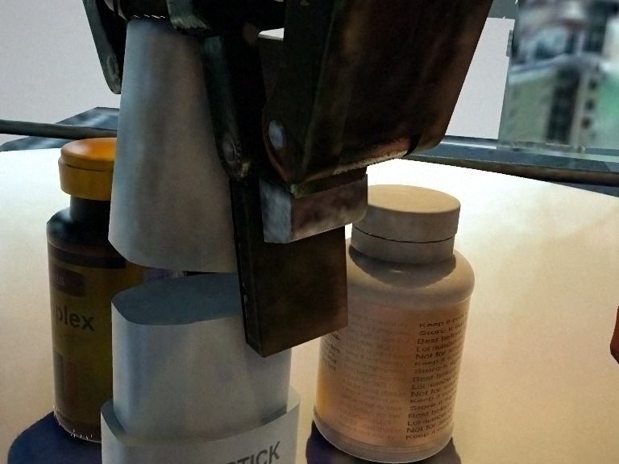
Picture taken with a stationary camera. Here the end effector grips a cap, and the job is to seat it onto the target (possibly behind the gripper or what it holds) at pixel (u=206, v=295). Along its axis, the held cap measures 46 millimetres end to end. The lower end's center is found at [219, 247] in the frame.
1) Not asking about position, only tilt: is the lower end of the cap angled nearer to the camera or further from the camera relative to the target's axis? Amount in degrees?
1 deg nearer
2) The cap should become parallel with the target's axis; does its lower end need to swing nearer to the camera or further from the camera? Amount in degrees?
1 deg further
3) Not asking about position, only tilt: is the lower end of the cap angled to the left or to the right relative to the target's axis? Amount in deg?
5 deg left
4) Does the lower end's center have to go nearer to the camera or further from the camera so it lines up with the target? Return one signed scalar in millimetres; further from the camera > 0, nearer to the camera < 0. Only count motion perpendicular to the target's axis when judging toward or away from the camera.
0.7
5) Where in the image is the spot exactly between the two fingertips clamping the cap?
[256, 303]
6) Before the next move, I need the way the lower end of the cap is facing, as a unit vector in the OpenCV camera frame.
[-0.16, 0.95, 0.27]
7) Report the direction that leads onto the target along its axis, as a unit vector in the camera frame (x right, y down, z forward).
[-0.06, 0.95, 0.30]
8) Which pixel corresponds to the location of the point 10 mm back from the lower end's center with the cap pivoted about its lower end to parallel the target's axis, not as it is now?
[220, 202]
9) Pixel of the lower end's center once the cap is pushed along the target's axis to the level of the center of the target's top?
[217, 296]
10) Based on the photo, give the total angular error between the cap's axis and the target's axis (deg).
6
